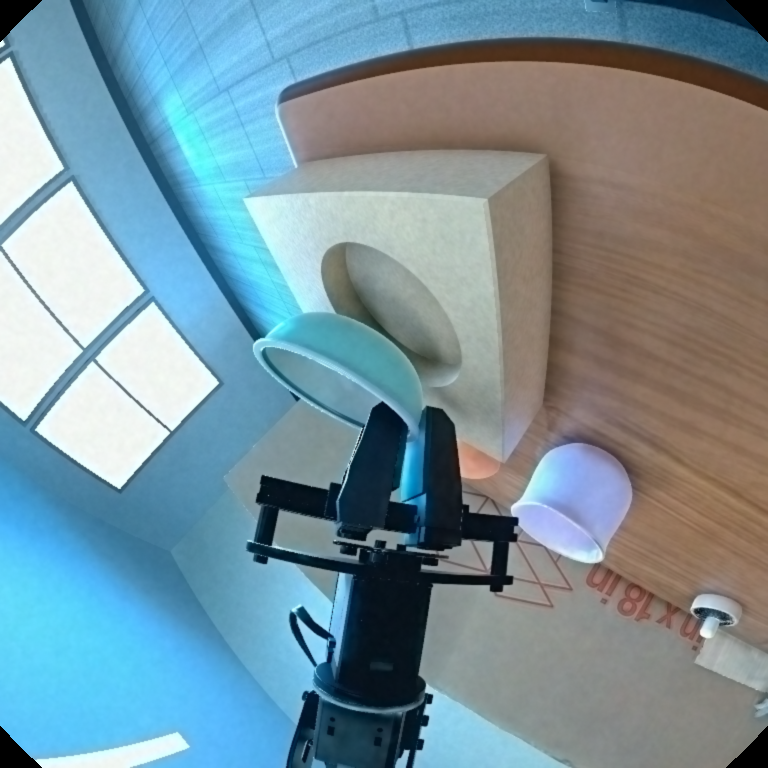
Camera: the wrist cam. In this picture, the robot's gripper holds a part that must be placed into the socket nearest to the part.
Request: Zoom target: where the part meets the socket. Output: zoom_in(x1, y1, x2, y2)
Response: zoom_in(230, 170, 560, 500)
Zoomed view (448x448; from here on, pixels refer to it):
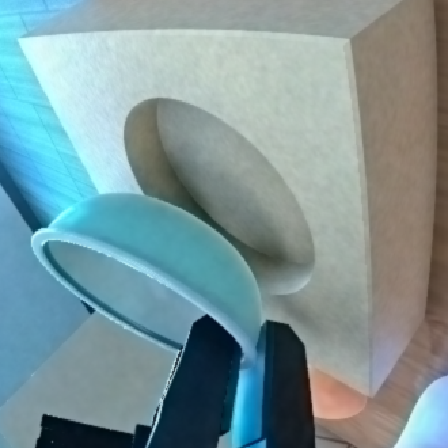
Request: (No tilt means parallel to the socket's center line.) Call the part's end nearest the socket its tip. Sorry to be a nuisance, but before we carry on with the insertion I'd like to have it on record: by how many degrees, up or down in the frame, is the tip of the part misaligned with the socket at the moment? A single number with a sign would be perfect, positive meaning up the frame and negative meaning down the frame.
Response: +15°
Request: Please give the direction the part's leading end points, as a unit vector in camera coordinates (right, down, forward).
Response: [0.44, -0.84, 0.33]
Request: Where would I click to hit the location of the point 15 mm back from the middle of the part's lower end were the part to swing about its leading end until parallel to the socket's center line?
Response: [143, 275]
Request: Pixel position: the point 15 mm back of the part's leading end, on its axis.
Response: [153, 283]
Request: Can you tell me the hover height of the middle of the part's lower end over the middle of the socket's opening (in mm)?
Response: 8.6
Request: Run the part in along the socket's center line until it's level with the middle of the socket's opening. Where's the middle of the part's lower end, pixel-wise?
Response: [197, 222]
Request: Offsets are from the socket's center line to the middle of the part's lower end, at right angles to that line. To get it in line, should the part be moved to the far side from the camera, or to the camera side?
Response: To the camera side, 14.4 mm.
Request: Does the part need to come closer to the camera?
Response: Yes.
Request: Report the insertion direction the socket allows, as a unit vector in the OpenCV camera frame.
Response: [0.64, -0.68, 0.34]
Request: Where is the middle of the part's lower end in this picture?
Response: [178, 241]
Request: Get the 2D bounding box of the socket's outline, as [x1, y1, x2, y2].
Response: [123, 98, 313, 294]
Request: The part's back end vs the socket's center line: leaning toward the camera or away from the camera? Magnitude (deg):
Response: 2° toward
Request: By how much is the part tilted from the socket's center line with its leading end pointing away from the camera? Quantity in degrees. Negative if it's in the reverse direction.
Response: 2
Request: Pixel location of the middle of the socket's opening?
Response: [210, 204]
